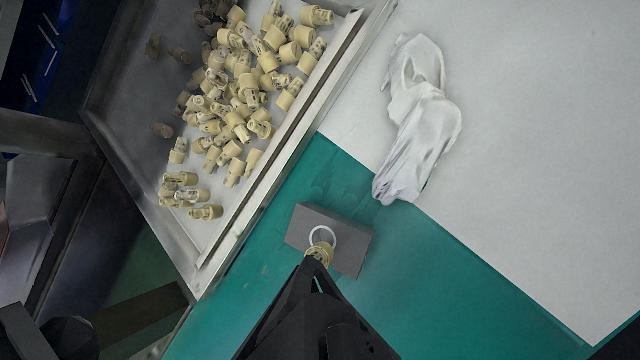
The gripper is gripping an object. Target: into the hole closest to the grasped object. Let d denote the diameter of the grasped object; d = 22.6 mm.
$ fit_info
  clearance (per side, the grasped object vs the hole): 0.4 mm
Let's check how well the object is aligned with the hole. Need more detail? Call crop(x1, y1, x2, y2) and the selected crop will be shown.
crop(260, 190, 360, 290)
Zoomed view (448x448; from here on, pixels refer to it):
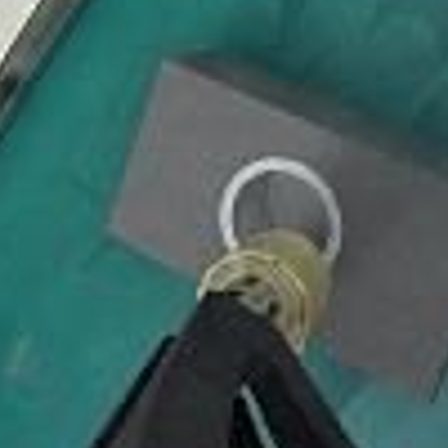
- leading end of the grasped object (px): (283, 276)
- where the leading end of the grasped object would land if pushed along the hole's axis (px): (301, 261)
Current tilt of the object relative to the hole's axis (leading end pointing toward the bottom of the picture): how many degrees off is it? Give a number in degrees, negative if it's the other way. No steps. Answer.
-3
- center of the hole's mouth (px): (279, 222)
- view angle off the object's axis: 26 degrees
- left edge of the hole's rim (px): (230, 217)
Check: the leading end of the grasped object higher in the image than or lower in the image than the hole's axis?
lower
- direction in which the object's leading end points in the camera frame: [0.31, 0.00, 0.95]
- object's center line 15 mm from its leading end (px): (260, 303)
